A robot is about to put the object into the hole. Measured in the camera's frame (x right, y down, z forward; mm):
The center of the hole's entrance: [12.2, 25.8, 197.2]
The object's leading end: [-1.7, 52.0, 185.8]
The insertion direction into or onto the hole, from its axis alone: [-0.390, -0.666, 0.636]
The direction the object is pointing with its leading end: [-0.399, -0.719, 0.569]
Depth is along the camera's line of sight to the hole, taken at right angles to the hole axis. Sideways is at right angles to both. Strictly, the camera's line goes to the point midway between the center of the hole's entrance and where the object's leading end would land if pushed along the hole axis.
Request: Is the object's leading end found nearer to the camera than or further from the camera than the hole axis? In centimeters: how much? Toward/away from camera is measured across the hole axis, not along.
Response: 0.33 cm further
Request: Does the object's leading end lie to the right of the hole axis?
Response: No
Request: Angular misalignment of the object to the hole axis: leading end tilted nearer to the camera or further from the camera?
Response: Nearer
